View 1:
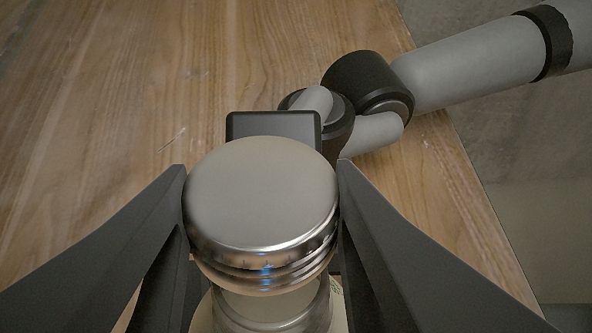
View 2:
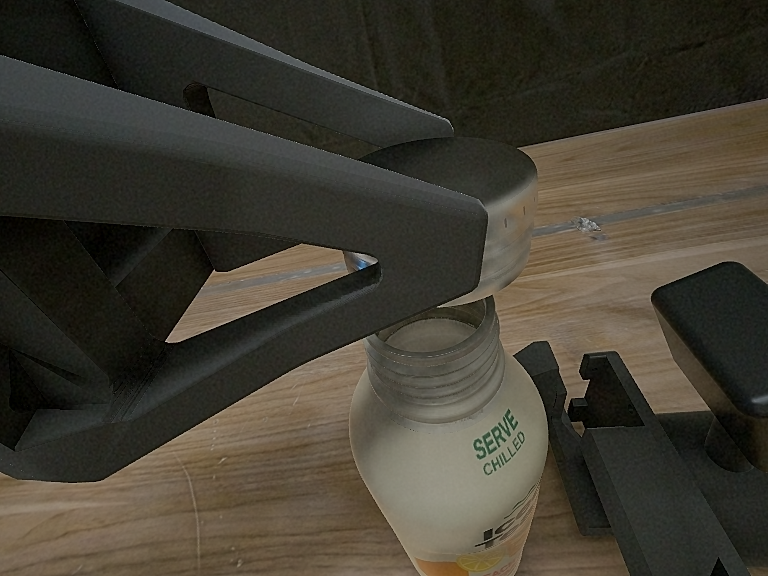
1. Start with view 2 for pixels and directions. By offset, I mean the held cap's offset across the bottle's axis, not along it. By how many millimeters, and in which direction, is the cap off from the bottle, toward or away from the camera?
0.7 mm away from the camera

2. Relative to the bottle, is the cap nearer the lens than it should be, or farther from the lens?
Farther

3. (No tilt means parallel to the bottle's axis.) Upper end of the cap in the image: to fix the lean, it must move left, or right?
left

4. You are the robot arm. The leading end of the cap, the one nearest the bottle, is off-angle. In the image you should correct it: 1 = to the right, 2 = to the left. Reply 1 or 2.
1

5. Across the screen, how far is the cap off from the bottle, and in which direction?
3.8 mm to the right
